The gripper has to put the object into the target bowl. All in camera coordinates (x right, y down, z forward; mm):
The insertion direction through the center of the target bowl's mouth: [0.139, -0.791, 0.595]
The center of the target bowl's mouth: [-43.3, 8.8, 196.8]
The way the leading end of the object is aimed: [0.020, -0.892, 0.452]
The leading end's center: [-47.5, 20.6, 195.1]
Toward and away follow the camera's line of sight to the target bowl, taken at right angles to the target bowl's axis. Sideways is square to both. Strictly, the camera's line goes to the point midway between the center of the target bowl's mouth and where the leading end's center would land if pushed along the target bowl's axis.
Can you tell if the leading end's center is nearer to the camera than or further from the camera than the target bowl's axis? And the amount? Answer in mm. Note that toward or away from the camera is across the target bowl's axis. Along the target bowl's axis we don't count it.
6.4 mm further
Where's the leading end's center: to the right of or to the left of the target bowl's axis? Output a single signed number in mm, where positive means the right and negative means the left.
-0.5
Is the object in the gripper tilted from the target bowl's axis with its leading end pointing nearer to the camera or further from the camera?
nearer
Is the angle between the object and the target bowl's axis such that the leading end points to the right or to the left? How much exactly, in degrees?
10° left
